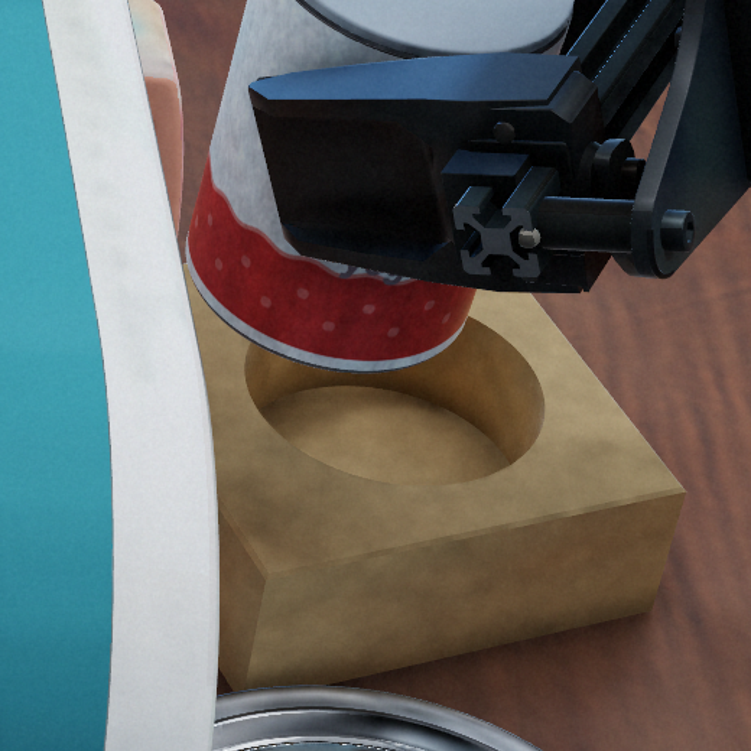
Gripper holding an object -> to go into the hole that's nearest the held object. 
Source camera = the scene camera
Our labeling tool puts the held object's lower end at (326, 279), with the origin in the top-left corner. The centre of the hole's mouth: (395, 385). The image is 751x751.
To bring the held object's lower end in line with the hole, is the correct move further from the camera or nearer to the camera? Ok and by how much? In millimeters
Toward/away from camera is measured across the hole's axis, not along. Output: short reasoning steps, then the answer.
Bottom at (326, 279), hole at (395, 385)
Gap along the axis ≈ 35.2 mm
Pushed straight in, it lands at (291, 455)
Its miss has a component of 89.7 px nearer to the camera
Scale that way ≈ 3.89 px/mm
Offset = 89.7 / 3.89 = 23.1 mm
So: Further, 23.1 mm
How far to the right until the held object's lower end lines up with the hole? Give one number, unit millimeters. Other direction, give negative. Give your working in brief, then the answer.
Bottom at (326, 279), hole at (395, 385)
Gap along the axis ≈ 35.2 mm
Pushed straight in, it lands at (291, 455)
Its miss has a component of 87.4 px to the left
Scale that way ≈ 6.23 px/mm
Offset = 87.4 / 6.23 = 14.0 mm
So: 14.0
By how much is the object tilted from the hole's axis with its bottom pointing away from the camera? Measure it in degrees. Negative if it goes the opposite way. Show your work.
If it were straight, the object would be seen about 54° from end-on
It's seen about 52° from end-on
Its top leans 54 - 52 = 2° nearer to the camera, so its bottom points further from the camera
So: 2
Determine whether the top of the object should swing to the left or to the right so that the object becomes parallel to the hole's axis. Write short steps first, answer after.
Bottom at (326, 279)
30 mm back along its center line: (373, 123)
If it were straight, that would be at (358, 117)
The difference has a component of 16.1 px to the right
At about 6.84 px/mm, that's 16.1 / 6.84 = 2.4 mm
Its top leans asin(2.4 / 30) = 5° that way, so its bottom points to the left
So: Left
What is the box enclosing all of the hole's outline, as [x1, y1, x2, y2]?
[244, 291, 545, 485]
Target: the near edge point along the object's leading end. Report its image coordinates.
(306, 368)
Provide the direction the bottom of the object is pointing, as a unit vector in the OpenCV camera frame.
[-0.25, 0.73, 0.64]
